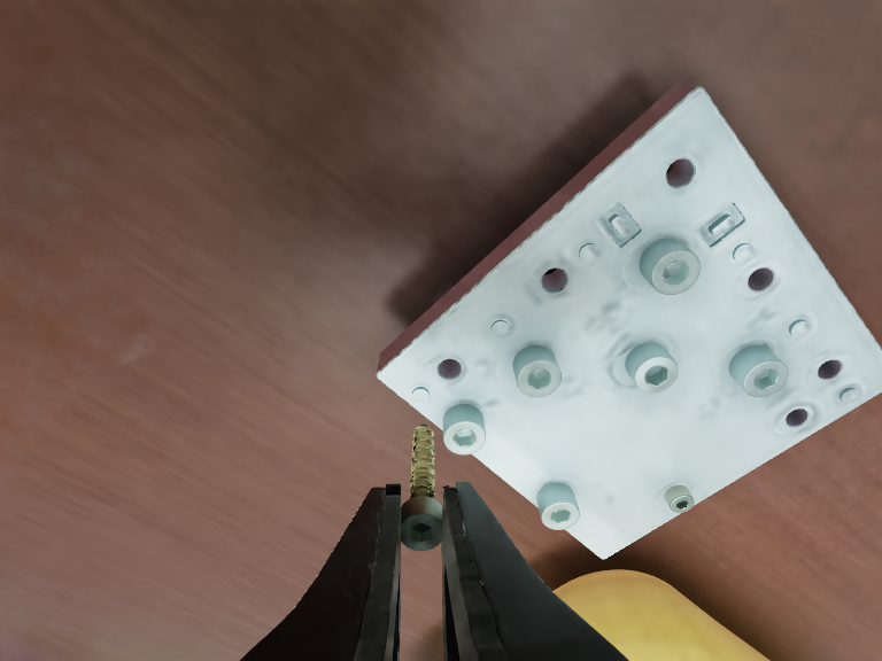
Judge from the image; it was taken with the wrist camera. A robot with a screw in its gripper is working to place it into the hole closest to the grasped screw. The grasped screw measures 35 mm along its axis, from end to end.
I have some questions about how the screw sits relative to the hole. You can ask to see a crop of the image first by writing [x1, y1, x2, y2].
[300, 260, 580, 540]
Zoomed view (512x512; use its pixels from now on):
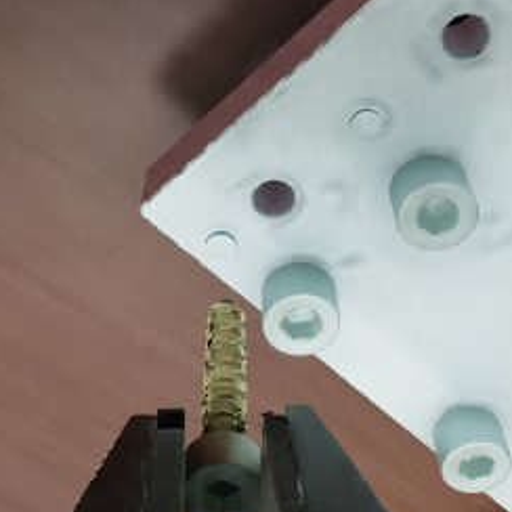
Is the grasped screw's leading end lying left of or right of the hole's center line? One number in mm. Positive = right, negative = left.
-7.0
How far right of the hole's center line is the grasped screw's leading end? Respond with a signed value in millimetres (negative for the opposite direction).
-7.0
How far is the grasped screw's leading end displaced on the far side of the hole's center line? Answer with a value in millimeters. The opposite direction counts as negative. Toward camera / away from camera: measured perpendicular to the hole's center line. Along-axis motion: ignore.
-1.9
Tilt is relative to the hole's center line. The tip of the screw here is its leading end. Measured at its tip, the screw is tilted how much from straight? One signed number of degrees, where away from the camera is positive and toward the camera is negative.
+9°
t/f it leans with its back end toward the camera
true
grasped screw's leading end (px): [226, 312]
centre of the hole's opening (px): [274, 199]
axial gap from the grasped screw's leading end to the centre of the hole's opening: 30.5 mm
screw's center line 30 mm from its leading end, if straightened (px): [222, 498]
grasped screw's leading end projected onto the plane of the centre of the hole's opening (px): [229, 189]
